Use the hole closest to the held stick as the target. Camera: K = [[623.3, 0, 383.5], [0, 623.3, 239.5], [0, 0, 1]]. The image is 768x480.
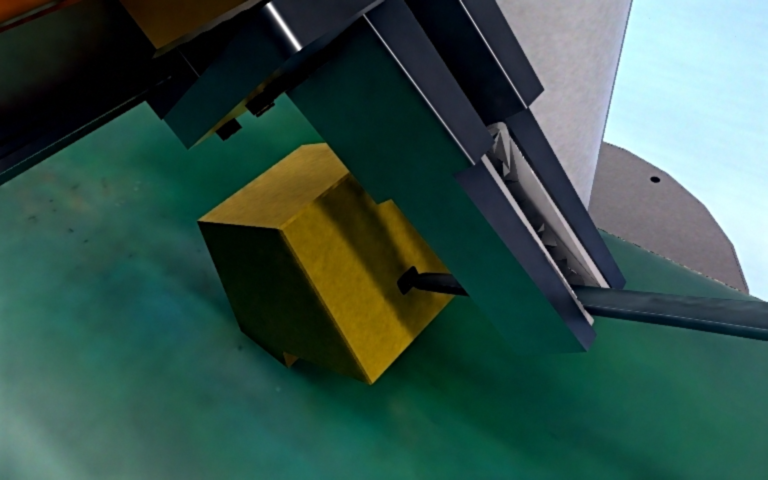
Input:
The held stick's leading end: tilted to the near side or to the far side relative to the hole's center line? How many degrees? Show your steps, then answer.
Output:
If it were straight, the held stick would be seen about 43° from end-on
It's seen about 48° from end-on
Its back end leans 48 - 43 = 5° to the far side, so its leading end points to the near side
Answer: near side, 5°
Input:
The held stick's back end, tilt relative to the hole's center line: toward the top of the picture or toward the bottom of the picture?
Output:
up
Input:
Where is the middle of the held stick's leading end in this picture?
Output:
(409, 279)
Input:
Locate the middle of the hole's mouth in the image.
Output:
(408, 280)
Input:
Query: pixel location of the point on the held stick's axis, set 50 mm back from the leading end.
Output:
(619, 304)
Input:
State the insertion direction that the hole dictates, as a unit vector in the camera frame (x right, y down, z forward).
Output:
[-0.64, -0.06, 0.76]
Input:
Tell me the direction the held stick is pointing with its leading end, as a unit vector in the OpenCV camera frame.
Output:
[-0.71, -0.04, 0.71]
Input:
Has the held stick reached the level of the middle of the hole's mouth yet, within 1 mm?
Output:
yes
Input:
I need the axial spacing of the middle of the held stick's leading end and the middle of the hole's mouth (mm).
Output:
0.4 mm
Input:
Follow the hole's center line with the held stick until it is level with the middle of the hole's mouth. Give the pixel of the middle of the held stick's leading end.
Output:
(408, 279)
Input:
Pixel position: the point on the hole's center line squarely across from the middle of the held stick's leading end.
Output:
(409, 280)
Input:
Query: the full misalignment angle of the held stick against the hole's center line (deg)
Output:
5°
